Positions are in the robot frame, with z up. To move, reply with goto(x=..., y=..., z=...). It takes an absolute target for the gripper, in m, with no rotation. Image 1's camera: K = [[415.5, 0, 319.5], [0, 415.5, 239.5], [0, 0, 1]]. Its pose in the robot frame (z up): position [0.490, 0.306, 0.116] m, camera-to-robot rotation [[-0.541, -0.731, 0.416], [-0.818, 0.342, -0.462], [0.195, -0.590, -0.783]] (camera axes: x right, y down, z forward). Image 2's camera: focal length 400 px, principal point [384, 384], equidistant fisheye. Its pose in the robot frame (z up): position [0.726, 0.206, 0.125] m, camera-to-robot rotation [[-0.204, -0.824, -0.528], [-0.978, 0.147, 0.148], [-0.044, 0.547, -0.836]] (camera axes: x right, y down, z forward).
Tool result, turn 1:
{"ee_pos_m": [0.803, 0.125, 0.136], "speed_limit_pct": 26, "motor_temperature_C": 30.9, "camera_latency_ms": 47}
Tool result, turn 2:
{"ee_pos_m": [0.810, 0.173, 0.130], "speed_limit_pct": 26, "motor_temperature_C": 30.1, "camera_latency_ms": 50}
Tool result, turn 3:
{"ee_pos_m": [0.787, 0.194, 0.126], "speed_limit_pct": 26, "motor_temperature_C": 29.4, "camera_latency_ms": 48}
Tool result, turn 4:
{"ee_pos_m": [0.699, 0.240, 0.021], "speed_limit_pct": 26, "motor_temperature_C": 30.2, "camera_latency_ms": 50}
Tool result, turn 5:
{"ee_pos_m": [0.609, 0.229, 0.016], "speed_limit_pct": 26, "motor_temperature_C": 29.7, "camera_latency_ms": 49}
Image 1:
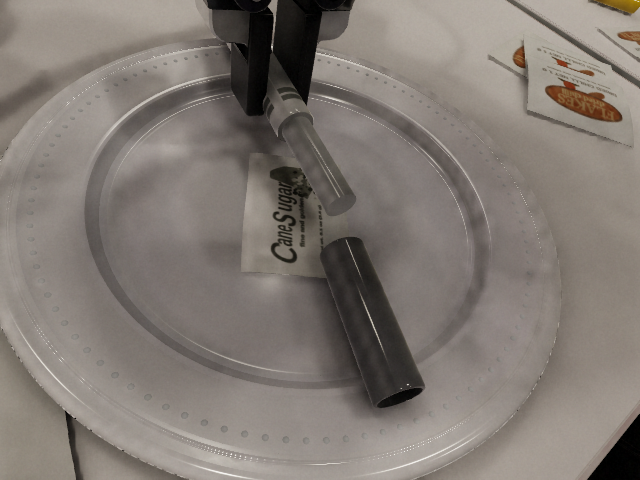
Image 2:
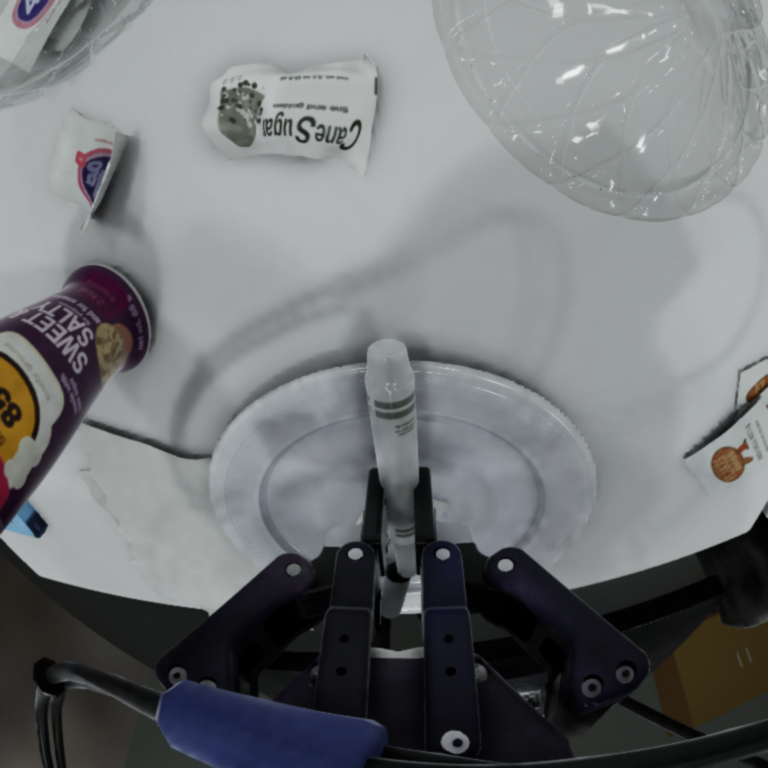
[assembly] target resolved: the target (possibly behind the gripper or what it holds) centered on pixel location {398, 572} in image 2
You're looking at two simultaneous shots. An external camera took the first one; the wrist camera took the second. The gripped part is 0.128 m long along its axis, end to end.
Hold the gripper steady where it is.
goto(x=0.609, y=0.229, z=0.016)

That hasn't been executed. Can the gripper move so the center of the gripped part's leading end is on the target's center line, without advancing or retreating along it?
goto(x=0.610, y=0.232, z=0.010)
